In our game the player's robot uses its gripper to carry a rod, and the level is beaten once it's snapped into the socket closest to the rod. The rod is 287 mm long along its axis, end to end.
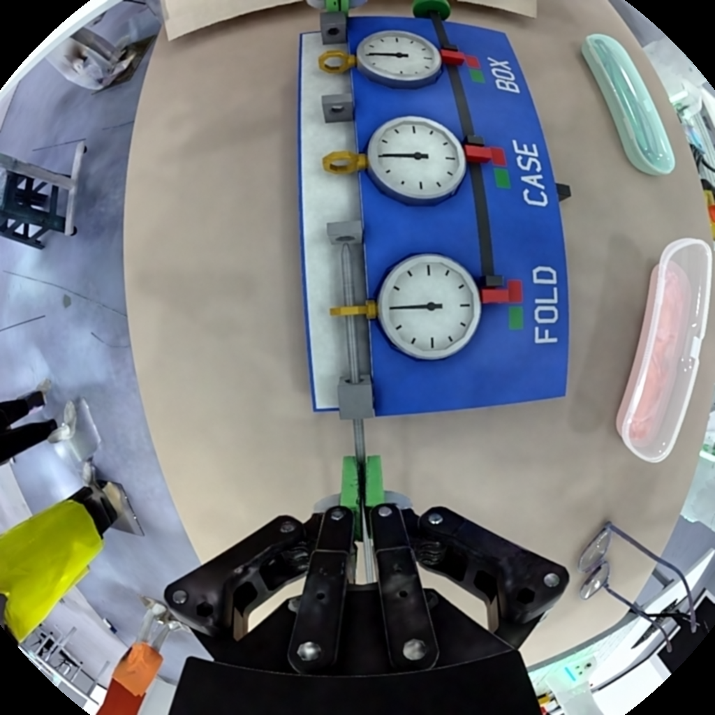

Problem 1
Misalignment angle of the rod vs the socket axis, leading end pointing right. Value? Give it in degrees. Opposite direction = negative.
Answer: -1
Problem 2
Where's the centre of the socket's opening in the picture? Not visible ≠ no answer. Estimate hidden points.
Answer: (345, 238)
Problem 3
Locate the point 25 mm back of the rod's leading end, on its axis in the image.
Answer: (349, 298)
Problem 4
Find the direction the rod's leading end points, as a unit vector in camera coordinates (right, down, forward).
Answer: [-0.07, -0.99, -0.16]
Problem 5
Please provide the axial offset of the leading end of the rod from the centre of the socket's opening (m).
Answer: 0.0028
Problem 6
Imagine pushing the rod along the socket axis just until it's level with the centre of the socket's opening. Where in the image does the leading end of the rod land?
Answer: (345, 237)
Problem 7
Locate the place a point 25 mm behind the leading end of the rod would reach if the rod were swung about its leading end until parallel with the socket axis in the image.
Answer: (348, 298)
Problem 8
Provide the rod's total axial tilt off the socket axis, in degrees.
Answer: 1
